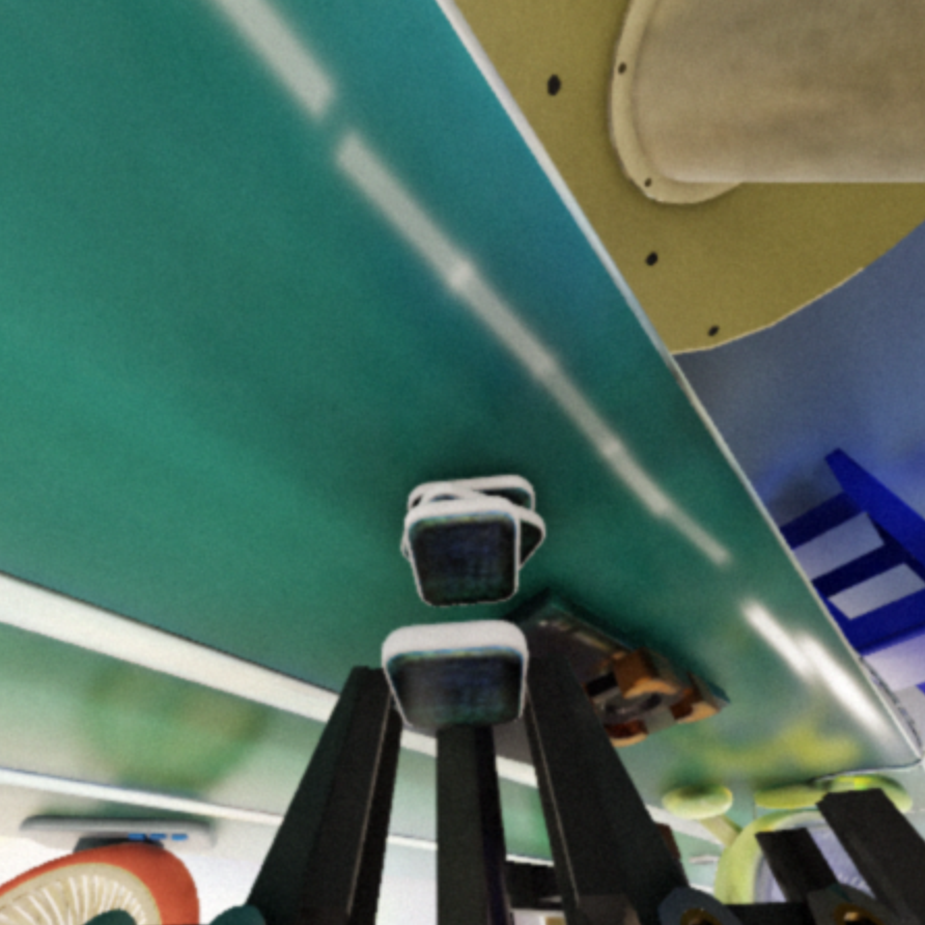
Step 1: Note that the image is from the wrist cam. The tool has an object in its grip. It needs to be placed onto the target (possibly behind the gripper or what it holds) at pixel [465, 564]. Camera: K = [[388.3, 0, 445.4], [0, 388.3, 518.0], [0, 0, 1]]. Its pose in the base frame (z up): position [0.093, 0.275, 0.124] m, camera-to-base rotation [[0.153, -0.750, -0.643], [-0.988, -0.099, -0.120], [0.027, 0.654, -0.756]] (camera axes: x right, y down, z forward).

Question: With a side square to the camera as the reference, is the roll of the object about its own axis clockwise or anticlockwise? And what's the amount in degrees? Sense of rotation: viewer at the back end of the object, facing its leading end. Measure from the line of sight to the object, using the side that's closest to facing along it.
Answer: 3° anticlockwise
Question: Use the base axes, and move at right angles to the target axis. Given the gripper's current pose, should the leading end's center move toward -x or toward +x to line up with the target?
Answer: +x
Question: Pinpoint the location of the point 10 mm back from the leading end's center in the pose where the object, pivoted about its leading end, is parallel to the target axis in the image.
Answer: (459, 692)
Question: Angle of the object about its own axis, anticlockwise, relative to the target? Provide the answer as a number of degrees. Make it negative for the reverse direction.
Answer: -1
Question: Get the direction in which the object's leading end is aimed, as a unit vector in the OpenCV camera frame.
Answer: [-0.02, -0.65, 0.76]
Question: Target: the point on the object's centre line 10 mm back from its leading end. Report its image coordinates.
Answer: (458, 691)
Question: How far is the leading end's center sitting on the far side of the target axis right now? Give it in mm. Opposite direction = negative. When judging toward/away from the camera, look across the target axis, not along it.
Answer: 7
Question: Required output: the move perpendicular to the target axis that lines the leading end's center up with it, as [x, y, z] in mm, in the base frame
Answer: [8.3, -3.0, 0.0]
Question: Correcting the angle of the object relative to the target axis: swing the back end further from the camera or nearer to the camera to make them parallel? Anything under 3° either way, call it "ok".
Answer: ok
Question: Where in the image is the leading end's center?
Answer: (457, 658)
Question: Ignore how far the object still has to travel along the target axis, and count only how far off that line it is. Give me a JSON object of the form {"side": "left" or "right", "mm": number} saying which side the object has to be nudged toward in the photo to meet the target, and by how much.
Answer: {"side": "right", "mm": 5}
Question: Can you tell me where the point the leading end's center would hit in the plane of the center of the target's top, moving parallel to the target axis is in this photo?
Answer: (453, 579)
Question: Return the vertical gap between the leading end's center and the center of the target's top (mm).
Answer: 31
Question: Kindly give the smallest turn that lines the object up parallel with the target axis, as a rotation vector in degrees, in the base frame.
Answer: [0, 0, 0]
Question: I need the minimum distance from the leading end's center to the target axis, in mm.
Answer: 9
